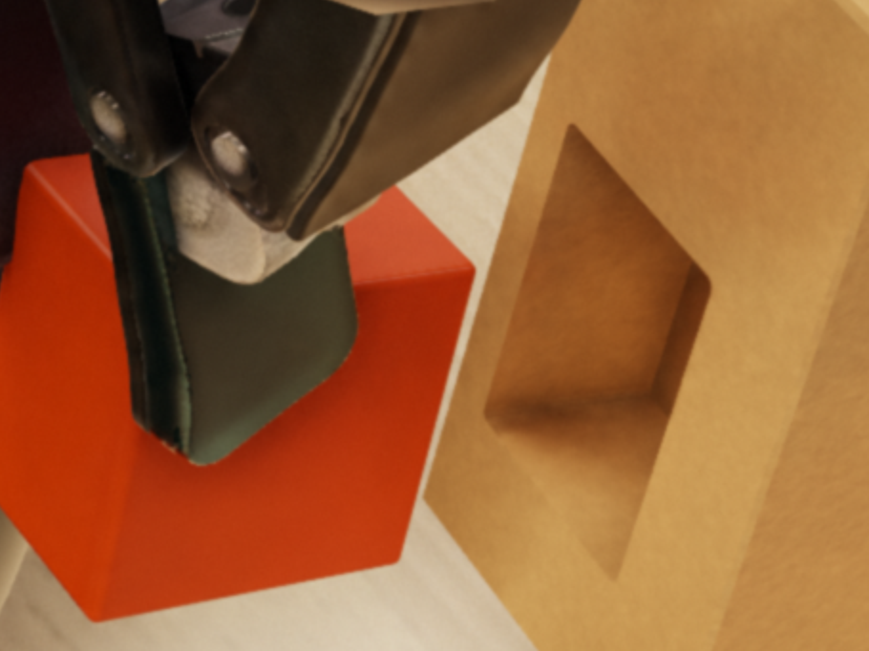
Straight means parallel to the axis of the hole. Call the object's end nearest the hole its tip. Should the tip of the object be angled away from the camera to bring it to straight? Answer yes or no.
no

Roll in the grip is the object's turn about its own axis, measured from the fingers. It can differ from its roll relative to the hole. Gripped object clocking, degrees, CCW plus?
-3°

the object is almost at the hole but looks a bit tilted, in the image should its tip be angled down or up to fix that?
its tip should be angled down.

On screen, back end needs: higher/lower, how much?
Higher, 2°

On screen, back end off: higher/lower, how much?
Lower, 2°

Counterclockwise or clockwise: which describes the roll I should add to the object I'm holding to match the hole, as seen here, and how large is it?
Clockwise, 2°.

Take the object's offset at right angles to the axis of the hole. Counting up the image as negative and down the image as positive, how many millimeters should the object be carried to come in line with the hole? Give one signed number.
+3.5 mm

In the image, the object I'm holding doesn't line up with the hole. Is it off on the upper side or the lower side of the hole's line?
upper

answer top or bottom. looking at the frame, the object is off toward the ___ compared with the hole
top

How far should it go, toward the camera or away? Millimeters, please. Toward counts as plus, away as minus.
+6.8 mm

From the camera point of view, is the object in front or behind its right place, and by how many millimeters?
Behind, 6.8 mm
